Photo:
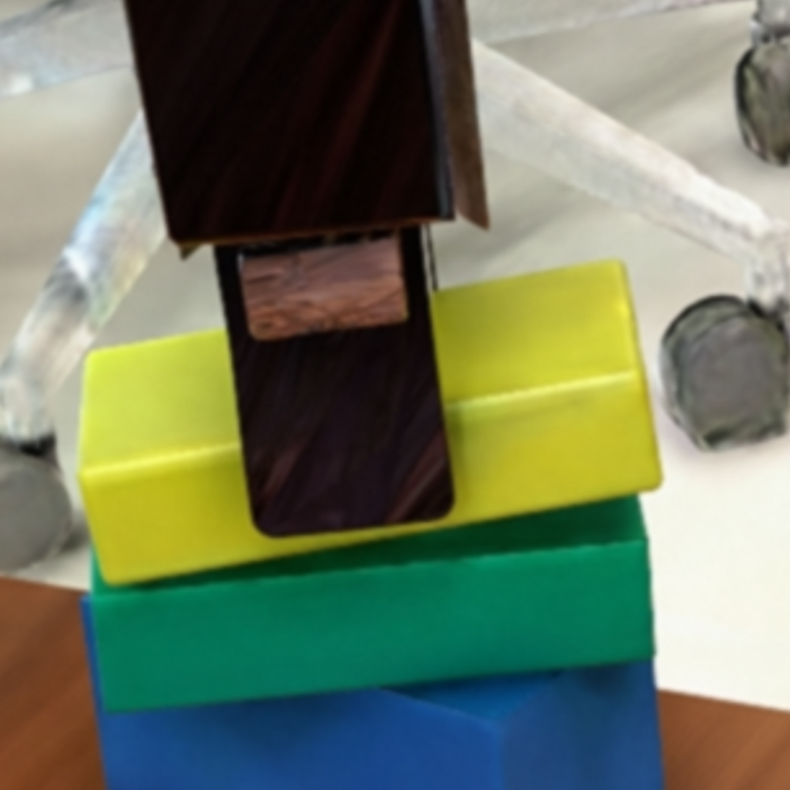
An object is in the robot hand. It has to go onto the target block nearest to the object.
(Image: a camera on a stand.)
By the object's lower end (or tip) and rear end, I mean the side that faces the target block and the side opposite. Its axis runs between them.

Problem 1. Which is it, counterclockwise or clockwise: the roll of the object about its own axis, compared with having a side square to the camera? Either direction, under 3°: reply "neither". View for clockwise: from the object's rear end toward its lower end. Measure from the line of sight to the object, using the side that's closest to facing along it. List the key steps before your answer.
Across its lower end, its midline runs from (108, 528) to (656, 432)
Square to the camera, that would run from (108, 537) to (653, 423)
So it's rolled about 4° clockwise
=> Clockwise
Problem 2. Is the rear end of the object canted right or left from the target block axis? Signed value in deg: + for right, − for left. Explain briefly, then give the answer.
Lower end at (380, 480)
10 mm back along its center line: (363, 399)
If it were straight, that would be at (371, 397)
The difference has a component of 8.6 px left
At about 9.33 px/mm, that's 8.6 / 9.33 = 0.9 mm
Its rear end leans asin(0.9 / 10) = 5° that way, so its lower end points right
=> -5
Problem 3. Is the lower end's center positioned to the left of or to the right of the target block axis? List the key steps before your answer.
Lower end at (380, 480), target block at (362, 509)
Gap along the axis ≈ 5.6 mm
Pushed straight on, it lands at (385, 526)
Its miss has a component of 20.3 px right
Scale that way ≈ 9.17 px/mm
Offset = 20.3 / 9.17 = 2.2 mm
=> Right
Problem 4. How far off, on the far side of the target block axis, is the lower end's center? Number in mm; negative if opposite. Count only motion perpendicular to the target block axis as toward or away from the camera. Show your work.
Lower end at (380, 480), target block at (362, 509)
Gap along the axis ≈ 5.6 mm
Pushed straight on, it lands at (385, 526)
Its miss has a component of 19.3 px to the near side
Scale that way ≈ 4.15 px/mm
Offset = 19.3 / 4.15 = 4.7 mm
=> -4.7
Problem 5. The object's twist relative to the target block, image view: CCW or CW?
CW
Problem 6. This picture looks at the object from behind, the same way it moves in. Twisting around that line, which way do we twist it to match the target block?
Counterclockwise.
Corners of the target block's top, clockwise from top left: (90, 481), (625, 424), (651, 539), (88, 598)
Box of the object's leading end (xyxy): [103, 372, 666, 592]
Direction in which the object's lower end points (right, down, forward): [0.21, 0.88, 0.43]
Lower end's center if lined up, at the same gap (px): (357, 463)
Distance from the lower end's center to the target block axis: 5.2 mm
